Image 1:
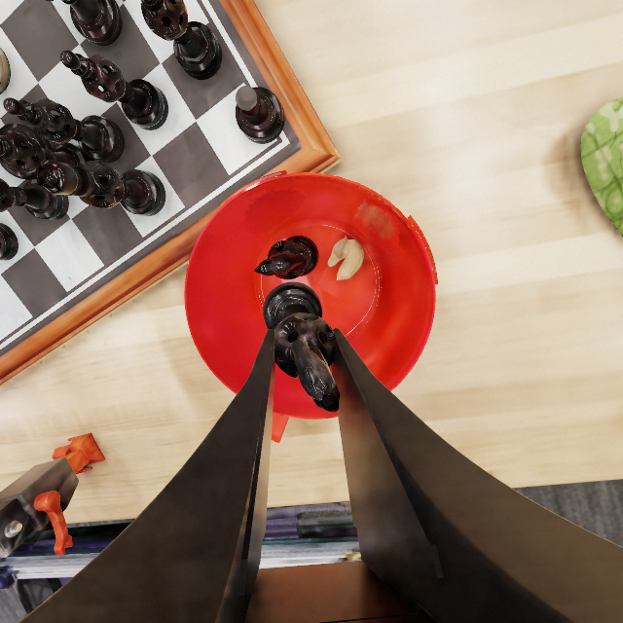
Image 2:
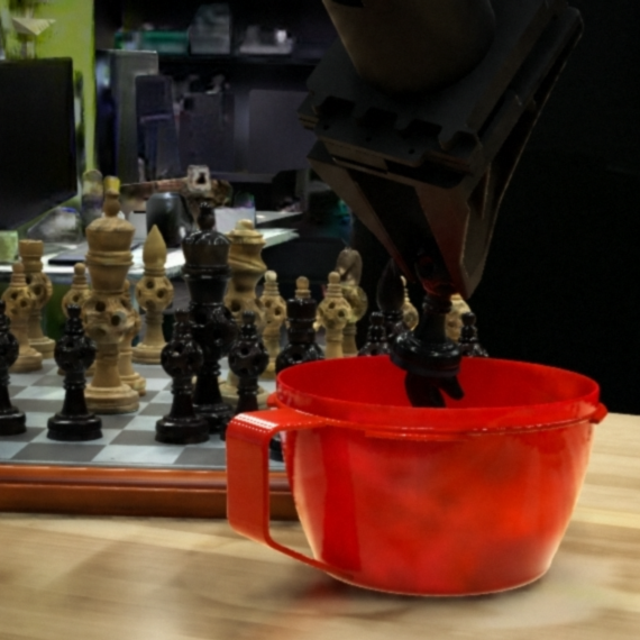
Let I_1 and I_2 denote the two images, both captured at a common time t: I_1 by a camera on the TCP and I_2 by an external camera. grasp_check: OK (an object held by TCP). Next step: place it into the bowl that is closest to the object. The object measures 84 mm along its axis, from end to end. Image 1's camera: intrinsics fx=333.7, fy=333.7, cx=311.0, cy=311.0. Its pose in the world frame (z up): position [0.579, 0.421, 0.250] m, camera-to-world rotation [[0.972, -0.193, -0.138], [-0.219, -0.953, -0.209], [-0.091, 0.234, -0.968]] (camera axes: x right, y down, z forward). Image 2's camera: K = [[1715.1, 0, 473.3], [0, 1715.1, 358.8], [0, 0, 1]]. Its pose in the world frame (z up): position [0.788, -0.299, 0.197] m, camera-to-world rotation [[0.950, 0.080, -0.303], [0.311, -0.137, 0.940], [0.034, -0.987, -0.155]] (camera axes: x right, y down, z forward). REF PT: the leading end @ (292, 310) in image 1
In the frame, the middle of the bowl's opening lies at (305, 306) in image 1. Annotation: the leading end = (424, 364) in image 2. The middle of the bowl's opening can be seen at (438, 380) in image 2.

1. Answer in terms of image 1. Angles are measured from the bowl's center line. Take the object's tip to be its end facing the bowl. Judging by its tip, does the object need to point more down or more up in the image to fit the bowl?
down
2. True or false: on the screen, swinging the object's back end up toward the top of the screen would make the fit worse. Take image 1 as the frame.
False
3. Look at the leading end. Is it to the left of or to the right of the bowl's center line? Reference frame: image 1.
Left
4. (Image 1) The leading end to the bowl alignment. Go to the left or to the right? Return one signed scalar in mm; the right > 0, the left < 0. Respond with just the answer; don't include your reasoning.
6
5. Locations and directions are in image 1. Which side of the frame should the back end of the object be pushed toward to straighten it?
Left
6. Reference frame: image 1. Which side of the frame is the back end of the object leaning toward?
Right
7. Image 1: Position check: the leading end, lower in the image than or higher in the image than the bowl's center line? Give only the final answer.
Lower
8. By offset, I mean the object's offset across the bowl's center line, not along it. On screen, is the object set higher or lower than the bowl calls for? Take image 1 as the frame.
lower
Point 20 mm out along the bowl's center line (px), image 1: (301, 315)
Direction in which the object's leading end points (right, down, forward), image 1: [-0.15, -0.30, 0.94]
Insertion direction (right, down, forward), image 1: [0.09, -0.23, 0.97]
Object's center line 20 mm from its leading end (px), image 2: (433, 321)
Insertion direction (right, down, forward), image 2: [-0.03, 0.99, 0.16]
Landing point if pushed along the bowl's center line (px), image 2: (424, 378)
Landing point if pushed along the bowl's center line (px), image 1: (294, 307)
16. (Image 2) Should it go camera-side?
Yes.
